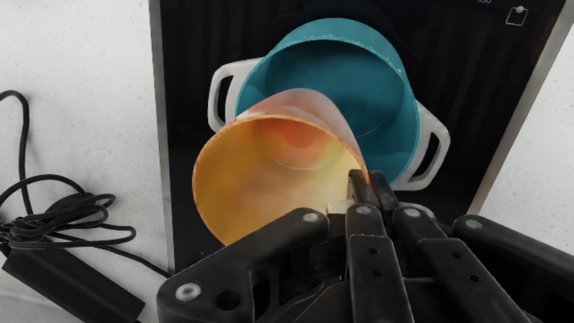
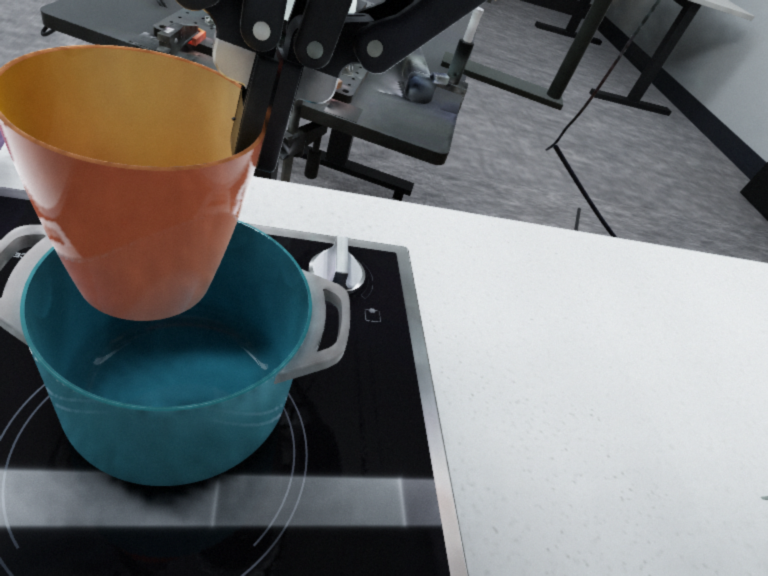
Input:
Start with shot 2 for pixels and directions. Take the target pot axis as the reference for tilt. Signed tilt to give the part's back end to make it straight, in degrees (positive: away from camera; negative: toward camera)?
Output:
-1.7°
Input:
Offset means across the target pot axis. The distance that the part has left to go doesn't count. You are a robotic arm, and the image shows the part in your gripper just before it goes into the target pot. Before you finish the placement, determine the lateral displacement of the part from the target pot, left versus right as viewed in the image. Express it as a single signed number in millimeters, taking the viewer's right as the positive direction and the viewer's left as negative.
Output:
-12.6 mm
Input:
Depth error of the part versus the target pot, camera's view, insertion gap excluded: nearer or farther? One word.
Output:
farther
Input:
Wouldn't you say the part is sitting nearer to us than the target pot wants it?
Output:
No
